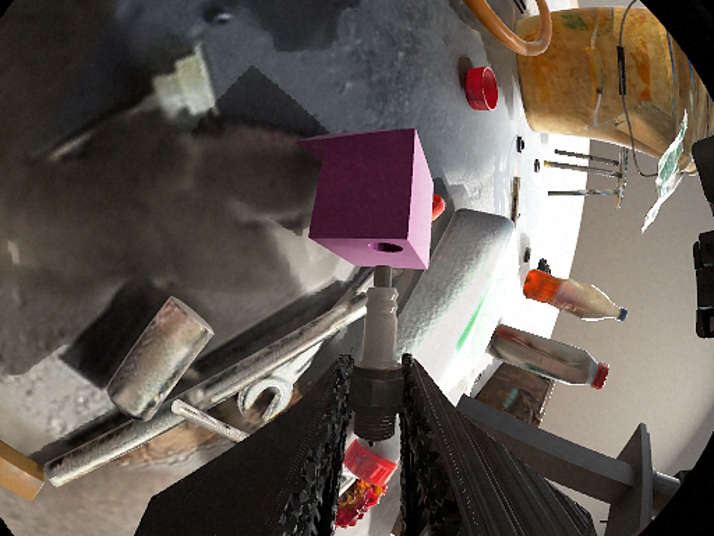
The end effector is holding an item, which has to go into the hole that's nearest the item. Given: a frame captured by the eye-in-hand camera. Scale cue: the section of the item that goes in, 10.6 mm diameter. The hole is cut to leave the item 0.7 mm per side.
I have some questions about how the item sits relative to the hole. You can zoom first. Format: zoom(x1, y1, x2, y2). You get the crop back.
zoom(310, 210, 530, 430)
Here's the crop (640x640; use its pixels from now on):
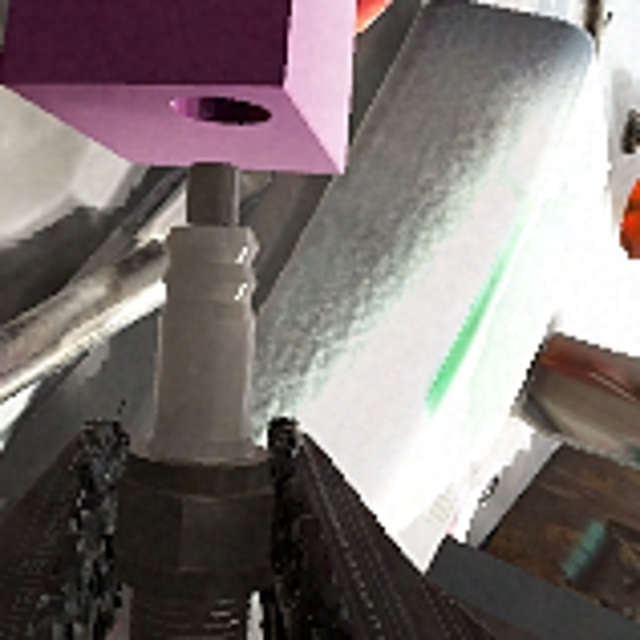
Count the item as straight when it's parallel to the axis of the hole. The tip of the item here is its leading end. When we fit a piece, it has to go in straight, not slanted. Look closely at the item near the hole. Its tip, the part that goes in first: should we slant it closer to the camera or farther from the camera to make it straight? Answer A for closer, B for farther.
B
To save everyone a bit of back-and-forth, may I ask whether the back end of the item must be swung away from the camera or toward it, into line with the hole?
Toward
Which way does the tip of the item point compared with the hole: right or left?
Left
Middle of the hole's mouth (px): [221, 111]
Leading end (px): [213, 164]
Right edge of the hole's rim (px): [272, 117]
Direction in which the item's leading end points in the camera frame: [0.05, -0.99, 0.10]
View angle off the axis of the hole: 74.9°
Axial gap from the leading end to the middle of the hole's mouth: 7.4 mm
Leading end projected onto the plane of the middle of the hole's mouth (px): [221, 100]
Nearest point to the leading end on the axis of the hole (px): [214, 172]
